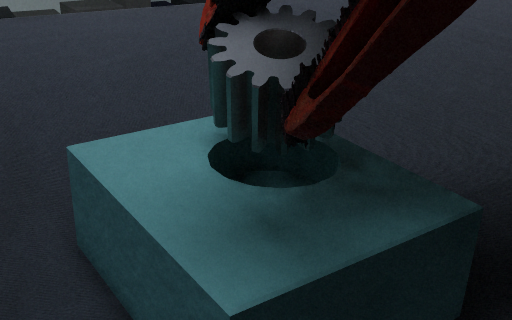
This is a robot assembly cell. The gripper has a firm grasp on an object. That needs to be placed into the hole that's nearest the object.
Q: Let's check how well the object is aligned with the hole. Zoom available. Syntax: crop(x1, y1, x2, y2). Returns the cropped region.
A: crop(120, 0, 370, 250)
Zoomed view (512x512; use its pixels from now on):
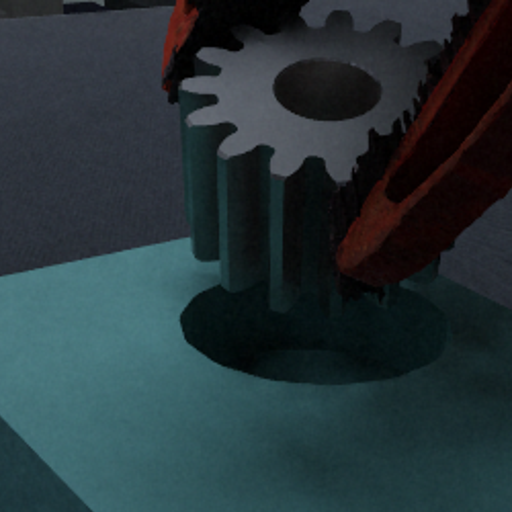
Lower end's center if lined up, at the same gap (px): (319, 237)
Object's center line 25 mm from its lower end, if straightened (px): (327, 65)
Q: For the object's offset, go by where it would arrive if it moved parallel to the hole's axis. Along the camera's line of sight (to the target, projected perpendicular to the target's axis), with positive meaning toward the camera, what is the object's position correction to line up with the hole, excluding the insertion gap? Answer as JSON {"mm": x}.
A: {"mm": 6.2}
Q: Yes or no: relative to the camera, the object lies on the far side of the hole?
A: Yes
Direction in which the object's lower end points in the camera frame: [-0.01, 0.69, 0.72]
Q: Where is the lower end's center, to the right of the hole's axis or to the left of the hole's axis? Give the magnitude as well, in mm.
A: 0.0 mm
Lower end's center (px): (320, 223)
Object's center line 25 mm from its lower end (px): (327, 91)
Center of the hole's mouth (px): (315, 321)
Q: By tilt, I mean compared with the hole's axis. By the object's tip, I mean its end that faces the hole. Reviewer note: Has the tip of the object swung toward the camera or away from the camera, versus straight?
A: The tip has swung 21° away from the camera.
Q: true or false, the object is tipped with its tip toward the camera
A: false
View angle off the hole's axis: 65 degrees
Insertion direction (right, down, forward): [-0.03, 0.91, 0.42]
